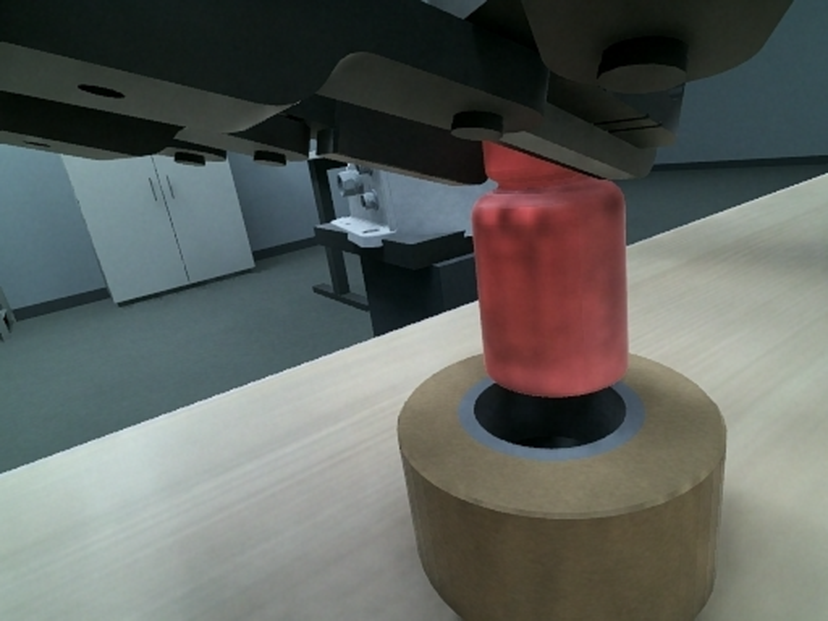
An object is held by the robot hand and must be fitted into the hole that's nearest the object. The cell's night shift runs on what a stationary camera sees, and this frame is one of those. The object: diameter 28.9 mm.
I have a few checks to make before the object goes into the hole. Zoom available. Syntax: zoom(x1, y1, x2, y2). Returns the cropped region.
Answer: zoom(290, 110, 700, 520)
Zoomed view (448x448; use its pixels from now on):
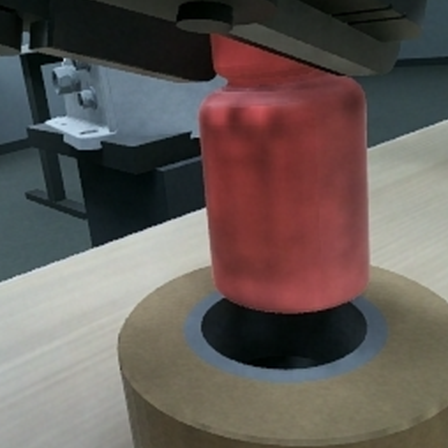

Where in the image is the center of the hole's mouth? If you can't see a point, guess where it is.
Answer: (280, 321)

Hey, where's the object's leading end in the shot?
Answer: (288, 277)

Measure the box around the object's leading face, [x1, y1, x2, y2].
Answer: [213, 248, 370, 315]

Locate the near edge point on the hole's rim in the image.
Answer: (282, 369)

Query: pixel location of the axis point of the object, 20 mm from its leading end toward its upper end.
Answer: (282, 178)

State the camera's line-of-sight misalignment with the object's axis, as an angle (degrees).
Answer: 64°

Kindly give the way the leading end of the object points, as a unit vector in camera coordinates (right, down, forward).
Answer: [0.14, 0.94, 0.31]

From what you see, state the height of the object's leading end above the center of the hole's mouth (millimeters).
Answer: 7.9 mm

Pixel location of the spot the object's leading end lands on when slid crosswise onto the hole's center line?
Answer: (278, 285)

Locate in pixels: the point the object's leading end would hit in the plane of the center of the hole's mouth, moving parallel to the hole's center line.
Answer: (290, 313)

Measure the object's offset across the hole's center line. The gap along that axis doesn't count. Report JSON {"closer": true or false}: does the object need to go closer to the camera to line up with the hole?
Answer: {"closer": true}

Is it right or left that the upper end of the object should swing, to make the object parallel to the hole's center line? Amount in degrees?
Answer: 0°

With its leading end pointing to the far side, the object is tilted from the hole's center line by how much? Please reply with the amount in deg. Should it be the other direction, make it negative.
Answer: 0

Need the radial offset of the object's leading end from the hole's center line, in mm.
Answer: 3.5 mm
